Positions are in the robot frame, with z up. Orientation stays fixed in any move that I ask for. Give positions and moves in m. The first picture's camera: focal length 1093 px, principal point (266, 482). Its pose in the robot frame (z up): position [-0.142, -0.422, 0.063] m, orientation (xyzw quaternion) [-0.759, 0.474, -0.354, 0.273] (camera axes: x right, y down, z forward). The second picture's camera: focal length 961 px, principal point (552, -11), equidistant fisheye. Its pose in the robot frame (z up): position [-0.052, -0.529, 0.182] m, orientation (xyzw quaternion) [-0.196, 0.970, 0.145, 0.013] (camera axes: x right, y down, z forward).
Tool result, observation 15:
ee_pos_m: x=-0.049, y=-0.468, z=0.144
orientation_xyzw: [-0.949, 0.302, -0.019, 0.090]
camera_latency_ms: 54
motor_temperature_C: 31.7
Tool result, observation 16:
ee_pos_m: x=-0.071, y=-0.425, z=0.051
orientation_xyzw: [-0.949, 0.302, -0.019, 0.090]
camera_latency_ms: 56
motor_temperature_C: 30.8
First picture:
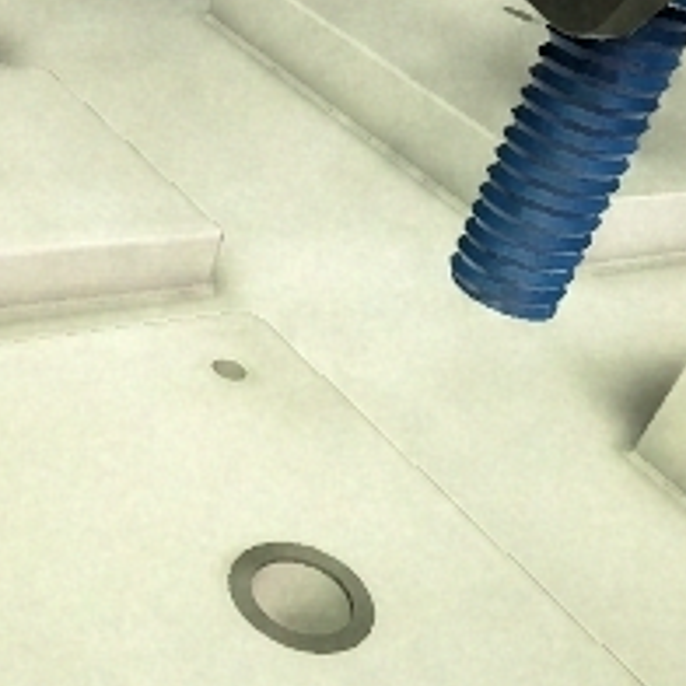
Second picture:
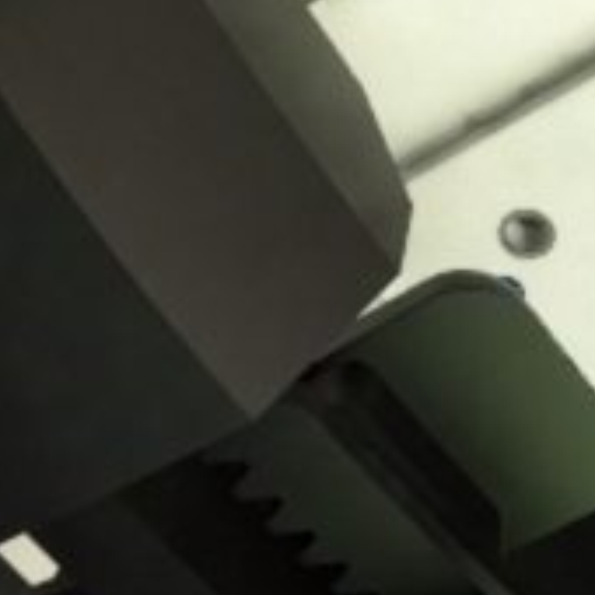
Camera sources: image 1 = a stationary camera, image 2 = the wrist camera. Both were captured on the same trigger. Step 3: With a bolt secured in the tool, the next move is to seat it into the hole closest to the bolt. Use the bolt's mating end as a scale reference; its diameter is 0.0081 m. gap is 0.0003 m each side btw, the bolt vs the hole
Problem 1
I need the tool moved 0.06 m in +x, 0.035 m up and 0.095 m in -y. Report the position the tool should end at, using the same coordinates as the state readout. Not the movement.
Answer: x=-0.011, y=-0.520, z=0.086
